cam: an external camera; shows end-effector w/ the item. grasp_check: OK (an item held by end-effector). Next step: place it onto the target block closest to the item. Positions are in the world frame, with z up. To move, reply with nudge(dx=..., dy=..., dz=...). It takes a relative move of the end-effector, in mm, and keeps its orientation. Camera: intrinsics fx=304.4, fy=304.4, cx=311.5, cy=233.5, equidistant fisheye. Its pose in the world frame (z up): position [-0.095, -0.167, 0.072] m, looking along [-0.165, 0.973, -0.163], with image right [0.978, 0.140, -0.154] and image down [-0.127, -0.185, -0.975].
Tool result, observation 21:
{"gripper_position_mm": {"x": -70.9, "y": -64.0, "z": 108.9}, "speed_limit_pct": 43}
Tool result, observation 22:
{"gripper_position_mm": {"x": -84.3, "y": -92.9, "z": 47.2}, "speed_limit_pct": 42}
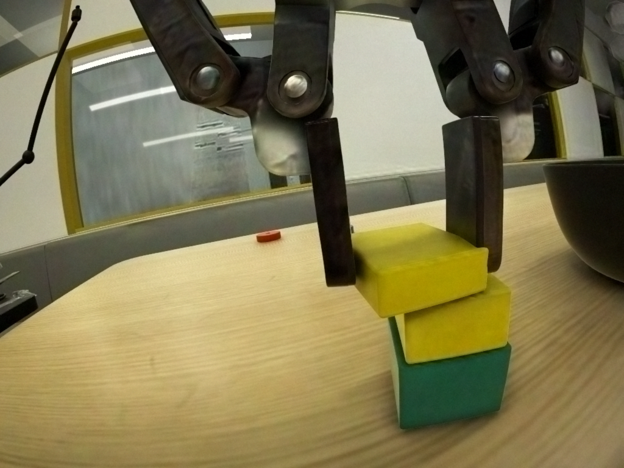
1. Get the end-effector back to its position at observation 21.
nudge(dx=13.4, dy=28.9, dz=61.7)
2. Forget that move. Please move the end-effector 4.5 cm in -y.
nudge(dx=0.0, dy=-45.0, dz=0.0)
